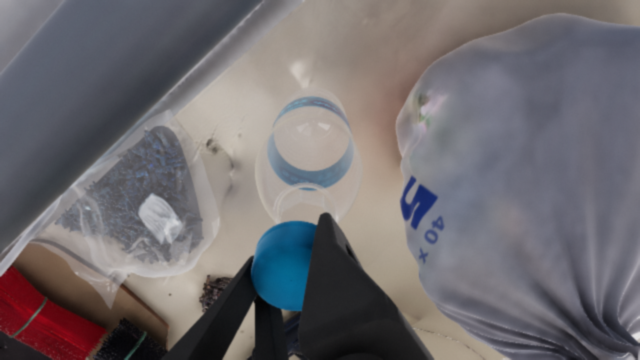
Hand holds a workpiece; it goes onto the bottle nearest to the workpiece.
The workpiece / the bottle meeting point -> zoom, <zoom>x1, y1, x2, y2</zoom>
<zoom>200, 140, 360, 300</zoom>
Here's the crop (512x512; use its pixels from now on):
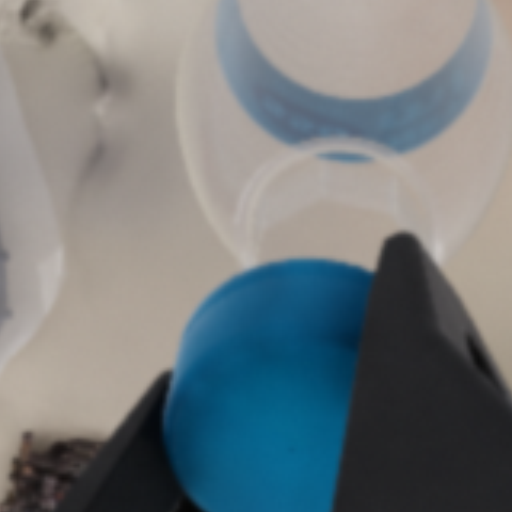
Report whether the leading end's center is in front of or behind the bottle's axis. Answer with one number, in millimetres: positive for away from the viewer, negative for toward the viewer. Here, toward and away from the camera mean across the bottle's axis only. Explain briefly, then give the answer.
Leading end at (312, 368), bottle at (336, 279)
Gap along the axis ≈ 19.2 mm
Pushed straight on, it lands at (319, 293)
Its miss has a component of 14.9 px away from the viewer
Scale that way ≈ 6.52 px/mm
Offset = 14.9 / 6.52 = 2.3 mm
Final answer: +2.3
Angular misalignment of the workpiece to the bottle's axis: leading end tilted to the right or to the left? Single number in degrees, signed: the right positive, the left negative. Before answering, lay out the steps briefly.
Leading end at (312, 368)
10 mm back along its center line: (306, 423)
If it were straight, that would be at (307, 415)
The difference has a component of 0.3 px to the left
At about 8.71 px/mm, that's 0.3 / 8.71 = 0.0 mm
Its tail end leans asin(0.0 / 10) = 0° that way
Final answer: 0
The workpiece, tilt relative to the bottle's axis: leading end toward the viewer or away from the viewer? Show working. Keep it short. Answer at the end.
Leading end at (312, 368)
10 mm back along its center line: (306, 423)
If it were straight, that would be at (307, 415)
The difference has a component of 8.0 px away from the viewer
At about 7.39 px/mm, that's 8.0 / 7.39 = 1.1 mm
Its tail end leans asin(1.1 / 10) = 6° that way, so its leading end points toward the viewer
Final answer: Toward
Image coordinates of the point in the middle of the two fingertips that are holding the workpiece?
(307, 335)
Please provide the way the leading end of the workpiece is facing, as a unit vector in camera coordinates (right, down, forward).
[0.01, -0.46, 0.89]
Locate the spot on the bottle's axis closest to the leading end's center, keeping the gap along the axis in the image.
(331, 353)
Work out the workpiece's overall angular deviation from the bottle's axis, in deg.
6
